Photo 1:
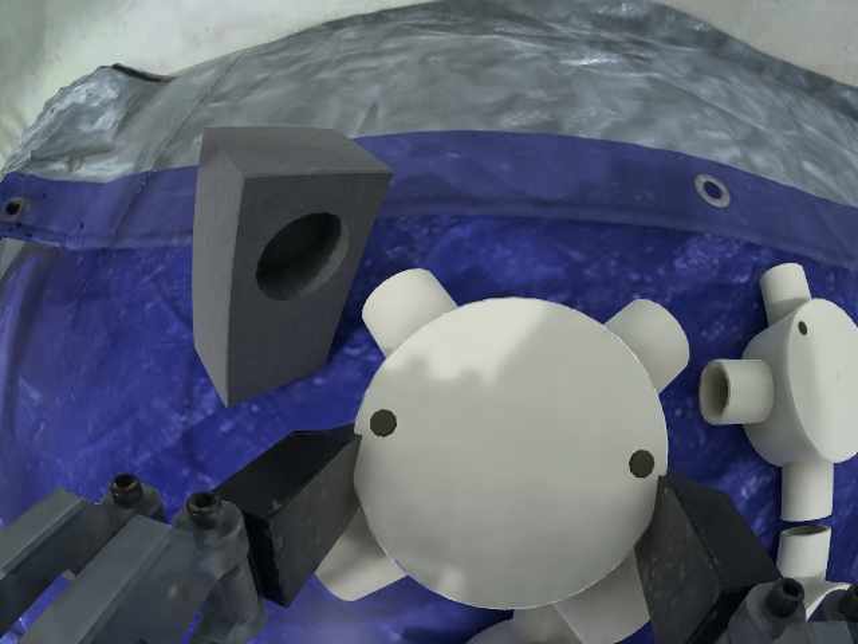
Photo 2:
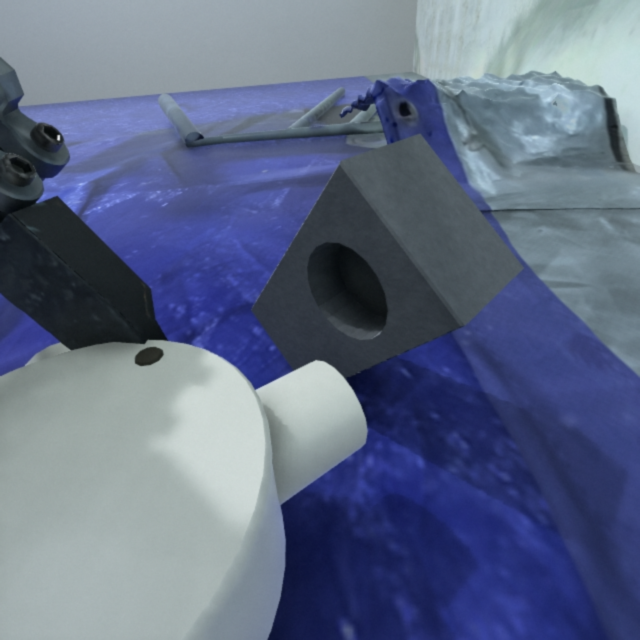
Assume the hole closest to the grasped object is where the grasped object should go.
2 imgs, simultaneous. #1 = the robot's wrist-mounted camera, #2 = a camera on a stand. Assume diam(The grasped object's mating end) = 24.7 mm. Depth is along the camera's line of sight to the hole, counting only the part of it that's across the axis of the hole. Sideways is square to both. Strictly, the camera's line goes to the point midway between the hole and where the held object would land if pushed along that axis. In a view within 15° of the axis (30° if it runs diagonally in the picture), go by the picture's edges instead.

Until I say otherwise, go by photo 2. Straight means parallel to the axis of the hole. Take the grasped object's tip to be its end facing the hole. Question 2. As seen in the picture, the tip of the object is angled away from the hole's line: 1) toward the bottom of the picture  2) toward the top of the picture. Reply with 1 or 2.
1
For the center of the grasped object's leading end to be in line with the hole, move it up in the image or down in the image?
up
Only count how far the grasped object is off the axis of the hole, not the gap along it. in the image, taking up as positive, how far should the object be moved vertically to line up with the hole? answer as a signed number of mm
+22.3 mm
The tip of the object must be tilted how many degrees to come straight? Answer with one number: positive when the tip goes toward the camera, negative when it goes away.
-3°
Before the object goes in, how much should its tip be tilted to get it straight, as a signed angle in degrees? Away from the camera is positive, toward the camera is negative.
+3°
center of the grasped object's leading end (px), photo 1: (398, 298)
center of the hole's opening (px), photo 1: (304, 259)
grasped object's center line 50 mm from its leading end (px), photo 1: (498, 440)
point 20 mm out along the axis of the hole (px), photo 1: (345, 306)
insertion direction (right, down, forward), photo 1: [-0.66, -0.67, 0.35]
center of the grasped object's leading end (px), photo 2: (336, 402)
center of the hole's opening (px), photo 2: (343, 293)
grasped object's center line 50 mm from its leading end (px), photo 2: (132, 523)
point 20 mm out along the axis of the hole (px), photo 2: (289, 328)
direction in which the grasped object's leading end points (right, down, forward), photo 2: [0.81, -0.36, 0.46]
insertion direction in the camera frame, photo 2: [0.71, -0.47, 0.52]
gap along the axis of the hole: 18.9 mm
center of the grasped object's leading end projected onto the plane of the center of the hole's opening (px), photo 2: (381, 363)
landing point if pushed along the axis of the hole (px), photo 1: (361, 260)
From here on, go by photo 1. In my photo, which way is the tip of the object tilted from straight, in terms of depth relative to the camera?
Away from the camera
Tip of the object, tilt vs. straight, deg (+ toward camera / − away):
-4°
